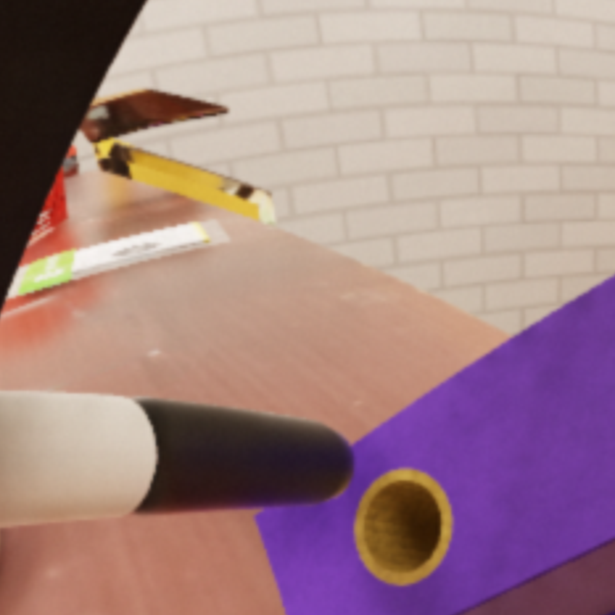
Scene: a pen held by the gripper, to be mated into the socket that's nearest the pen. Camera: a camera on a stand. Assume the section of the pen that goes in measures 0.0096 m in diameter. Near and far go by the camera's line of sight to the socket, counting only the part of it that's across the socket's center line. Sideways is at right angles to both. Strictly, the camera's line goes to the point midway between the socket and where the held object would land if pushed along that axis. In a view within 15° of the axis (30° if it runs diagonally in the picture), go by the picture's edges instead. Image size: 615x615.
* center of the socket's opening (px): x=401, y=526
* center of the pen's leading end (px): x=329, y=464
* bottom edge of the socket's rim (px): x=390, y=572
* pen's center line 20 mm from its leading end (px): x=196, y=457
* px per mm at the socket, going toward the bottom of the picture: 9.0
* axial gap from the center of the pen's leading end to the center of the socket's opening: 7.2 mm
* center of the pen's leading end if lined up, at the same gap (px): x=360, y=518
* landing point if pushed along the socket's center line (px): x=370, y=474
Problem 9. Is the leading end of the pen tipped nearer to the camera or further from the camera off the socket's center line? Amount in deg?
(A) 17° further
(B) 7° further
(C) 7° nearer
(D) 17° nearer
B
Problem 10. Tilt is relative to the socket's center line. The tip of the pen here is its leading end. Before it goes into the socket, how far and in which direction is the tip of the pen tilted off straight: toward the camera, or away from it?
7° away from the camera
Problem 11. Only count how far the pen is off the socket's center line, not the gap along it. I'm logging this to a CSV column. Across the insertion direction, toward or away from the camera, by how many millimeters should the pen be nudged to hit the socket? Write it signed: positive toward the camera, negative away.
5.7
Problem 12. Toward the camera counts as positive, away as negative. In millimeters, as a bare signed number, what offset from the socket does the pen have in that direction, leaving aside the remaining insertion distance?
-5.7
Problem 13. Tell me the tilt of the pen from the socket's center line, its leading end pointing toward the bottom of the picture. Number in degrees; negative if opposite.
-6
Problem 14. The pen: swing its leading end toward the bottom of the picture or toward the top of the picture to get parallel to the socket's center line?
down
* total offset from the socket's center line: 7.6 mm
